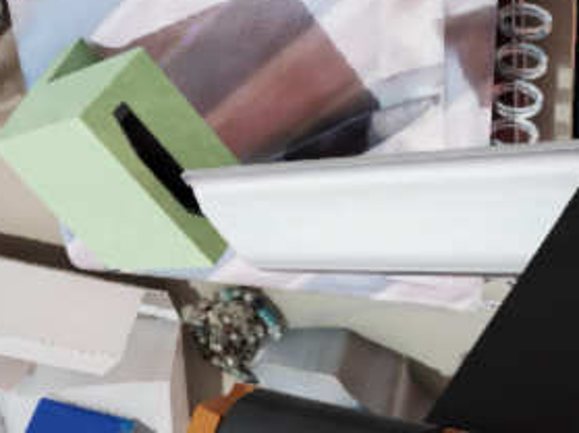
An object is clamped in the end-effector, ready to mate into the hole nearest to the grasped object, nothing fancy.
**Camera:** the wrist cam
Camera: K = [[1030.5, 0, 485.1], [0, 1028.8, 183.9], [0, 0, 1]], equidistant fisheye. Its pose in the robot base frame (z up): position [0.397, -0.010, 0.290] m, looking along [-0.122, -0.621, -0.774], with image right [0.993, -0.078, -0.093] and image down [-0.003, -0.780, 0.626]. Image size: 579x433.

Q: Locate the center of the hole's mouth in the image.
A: (166, 169)
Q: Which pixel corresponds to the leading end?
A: (222, 226)
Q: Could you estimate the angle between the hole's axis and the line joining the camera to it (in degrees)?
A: 31°
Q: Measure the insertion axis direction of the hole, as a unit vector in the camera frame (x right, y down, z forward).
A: [-0.74, 0.08, 0.67]
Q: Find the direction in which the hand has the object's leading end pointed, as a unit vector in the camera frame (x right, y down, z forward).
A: [-0.80, 0.04, 0.59]
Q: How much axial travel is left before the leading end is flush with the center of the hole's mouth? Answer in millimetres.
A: 30 mm
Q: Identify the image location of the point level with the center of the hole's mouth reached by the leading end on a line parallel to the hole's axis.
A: (153, 231)
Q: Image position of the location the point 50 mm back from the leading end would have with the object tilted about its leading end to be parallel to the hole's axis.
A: (374, 213)
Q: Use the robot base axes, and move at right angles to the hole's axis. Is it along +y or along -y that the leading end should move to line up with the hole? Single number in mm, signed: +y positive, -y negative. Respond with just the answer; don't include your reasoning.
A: +9
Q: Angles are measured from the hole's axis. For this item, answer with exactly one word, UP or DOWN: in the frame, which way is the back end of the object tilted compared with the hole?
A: DOWN
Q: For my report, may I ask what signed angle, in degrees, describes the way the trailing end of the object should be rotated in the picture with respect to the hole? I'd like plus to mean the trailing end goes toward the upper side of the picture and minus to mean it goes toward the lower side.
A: +3°
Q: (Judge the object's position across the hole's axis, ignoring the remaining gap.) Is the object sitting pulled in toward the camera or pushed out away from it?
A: Pulled in toward the camera, 6 mm.
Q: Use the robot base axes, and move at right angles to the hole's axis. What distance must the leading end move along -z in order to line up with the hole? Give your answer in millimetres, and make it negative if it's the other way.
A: +13
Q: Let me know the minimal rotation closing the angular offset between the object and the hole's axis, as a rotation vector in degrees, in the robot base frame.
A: [-1, -3, 5]
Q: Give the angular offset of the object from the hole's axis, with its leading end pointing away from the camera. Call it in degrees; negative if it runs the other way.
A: -5
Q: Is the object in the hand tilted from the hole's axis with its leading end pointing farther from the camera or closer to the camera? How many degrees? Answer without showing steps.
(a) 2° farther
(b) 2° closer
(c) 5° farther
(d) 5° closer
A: d
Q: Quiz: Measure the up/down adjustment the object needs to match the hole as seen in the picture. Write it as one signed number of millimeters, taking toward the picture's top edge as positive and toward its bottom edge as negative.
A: +14 mm
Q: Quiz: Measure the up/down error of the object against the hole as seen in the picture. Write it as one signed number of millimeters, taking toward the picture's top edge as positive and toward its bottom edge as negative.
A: -14 mm
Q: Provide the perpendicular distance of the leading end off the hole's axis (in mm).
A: 16 mm
